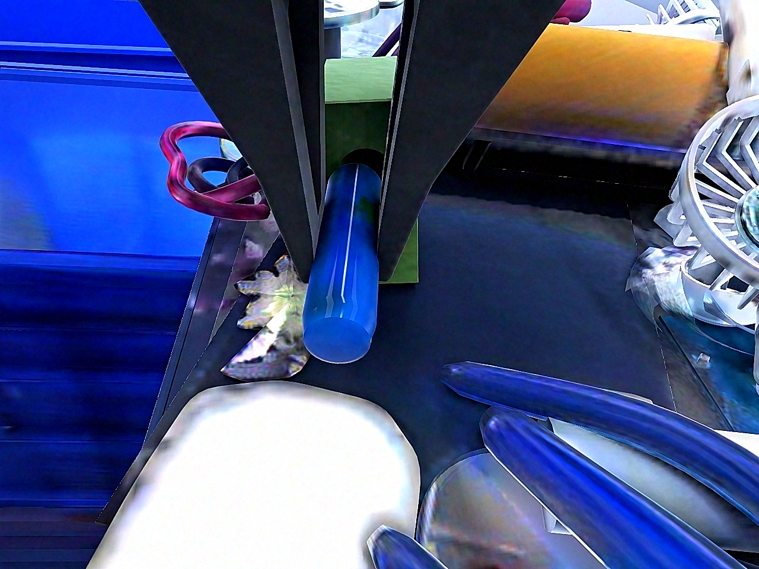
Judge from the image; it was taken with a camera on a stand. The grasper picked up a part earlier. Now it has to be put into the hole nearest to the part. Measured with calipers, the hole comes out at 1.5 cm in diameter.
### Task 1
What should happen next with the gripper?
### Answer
Swing the part's back end 4 deg toward the viewer, pivoting on its leading end. Shift the part 3 mm to the right and 2 mm toward the viewer. Then guide it straight in.
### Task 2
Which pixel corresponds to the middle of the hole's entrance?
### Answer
(365, 175)
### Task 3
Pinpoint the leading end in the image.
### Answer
(355, 184)
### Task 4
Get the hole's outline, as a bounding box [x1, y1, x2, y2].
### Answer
[337, 148, 394, 200]
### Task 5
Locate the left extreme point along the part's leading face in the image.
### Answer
(328, 181)
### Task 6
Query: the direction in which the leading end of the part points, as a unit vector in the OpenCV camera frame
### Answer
[0.03, -0.65, 0.76]
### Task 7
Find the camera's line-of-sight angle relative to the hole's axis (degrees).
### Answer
26 deg
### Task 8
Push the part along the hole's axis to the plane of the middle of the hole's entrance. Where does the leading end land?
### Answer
(355, 181)
